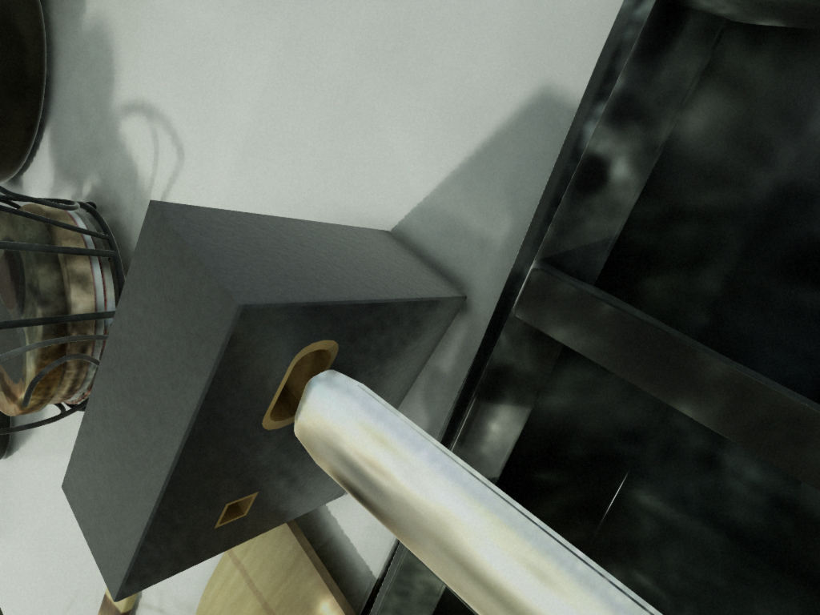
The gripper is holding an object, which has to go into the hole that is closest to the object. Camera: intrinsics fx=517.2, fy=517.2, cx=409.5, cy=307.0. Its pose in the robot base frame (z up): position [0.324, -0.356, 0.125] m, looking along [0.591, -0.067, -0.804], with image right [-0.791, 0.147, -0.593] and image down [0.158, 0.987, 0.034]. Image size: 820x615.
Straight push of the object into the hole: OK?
Not yet. Swing the object's back end 9° left and 3° farther from the camera, pivoting on its leading end. Then slide it straight in.
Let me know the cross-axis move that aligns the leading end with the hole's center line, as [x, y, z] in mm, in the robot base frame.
[-0.1, -0.1, -0.1]
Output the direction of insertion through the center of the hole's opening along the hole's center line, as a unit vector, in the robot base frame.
[0.70, -0.72, 0.00]
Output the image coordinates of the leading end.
(309, 398)
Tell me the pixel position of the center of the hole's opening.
(300, 386)
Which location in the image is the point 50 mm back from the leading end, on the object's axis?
(505, 561)
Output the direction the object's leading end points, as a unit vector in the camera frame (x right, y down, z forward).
[-0.75, -0.47, 0.46]
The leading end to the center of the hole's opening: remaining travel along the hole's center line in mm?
3.6 mm
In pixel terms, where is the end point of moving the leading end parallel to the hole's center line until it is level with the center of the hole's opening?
(300, 386)
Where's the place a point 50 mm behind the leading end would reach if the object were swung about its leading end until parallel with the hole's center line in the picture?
(476, 598)
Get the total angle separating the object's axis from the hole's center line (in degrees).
9°
